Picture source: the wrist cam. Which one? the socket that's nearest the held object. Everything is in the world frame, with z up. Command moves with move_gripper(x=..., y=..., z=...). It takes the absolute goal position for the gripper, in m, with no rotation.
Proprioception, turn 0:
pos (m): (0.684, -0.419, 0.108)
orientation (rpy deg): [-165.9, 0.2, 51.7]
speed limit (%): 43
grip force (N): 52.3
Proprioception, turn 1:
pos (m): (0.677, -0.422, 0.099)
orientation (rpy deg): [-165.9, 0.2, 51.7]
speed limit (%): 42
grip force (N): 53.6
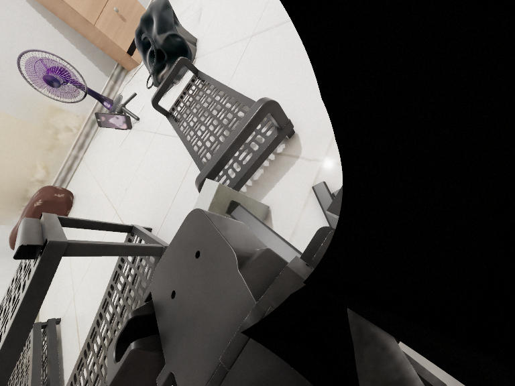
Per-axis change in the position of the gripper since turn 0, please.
(-0.007, -0.003, -0.009)

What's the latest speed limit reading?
42%
